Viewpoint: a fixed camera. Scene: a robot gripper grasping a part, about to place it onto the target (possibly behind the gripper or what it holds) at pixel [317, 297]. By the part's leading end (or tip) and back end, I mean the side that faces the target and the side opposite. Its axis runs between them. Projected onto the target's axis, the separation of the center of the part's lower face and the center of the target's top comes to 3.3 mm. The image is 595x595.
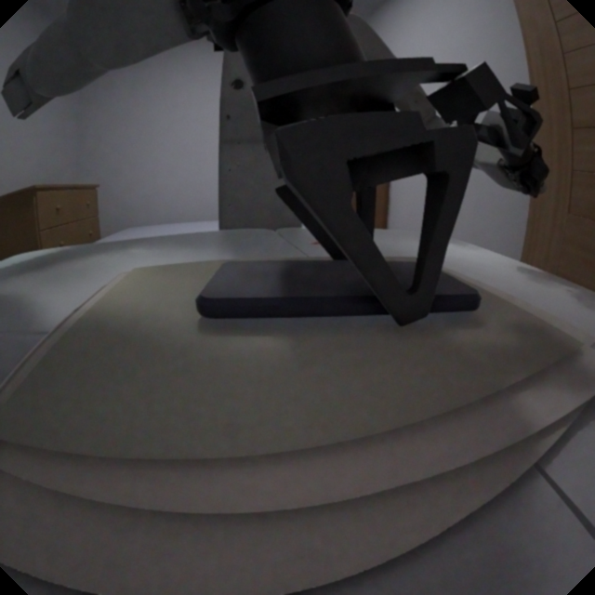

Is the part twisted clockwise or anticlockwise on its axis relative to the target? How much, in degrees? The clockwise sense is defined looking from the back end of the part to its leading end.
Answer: 8.4° clockwise

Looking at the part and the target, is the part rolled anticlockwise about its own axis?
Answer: No

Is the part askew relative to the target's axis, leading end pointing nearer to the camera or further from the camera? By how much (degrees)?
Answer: 0.7° nearer

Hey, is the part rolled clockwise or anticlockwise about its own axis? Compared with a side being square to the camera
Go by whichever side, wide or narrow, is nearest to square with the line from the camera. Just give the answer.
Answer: Anticlockwise

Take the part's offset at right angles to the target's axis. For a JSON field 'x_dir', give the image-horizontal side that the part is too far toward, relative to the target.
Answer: right

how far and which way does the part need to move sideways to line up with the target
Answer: 12 mm left

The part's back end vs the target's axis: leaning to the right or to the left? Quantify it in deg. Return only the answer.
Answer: 0.9° left
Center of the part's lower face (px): (342, 291)
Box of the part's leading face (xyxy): [193, 274, 485, 321]
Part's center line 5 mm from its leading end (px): (342, 282)
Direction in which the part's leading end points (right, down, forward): [-0.01, 0.94, 0.35]
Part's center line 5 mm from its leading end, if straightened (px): (342, 282)
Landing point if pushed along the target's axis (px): (341, 297)
